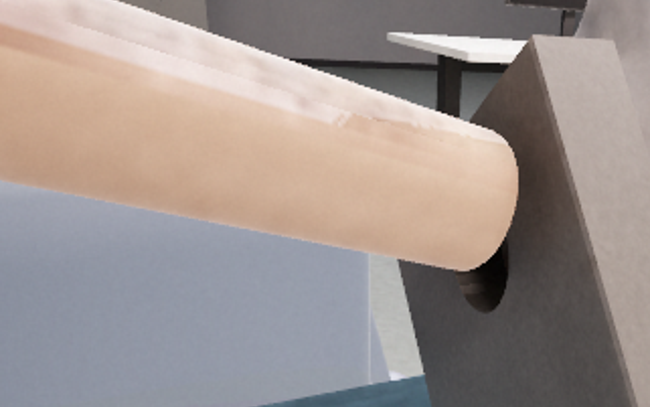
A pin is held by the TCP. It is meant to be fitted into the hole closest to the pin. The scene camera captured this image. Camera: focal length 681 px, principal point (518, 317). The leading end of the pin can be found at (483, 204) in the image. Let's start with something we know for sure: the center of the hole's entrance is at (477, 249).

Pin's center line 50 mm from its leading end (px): (183, 123)
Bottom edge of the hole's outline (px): (483, 313)
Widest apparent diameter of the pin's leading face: 136 px
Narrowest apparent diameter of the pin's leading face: 68 px
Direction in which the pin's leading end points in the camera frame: [0.81, 0.13, 0.58]
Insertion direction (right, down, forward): [0.87, -0.14, 0.48]
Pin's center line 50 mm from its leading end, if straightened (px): (179, 225)
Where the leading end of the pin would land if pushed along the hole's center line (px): (514, 202)
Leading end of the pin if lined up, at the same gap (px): (449, 252)
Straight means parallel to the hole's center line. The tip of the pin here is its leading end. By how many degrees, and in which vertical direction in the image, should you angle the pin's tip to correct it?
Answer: 16° up
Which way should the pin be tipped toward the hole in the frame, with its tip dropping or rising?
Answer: rising
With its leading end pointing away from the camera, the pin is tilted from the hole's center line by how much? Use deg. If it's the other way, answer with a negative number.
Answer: 6
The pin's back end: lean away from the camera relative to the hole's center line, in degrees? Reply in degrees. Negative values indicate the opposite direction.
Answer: -6
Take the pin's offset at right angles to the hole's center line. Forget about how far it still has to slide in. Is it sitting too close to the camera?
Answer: Yes
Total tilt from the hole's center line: 17 degrees
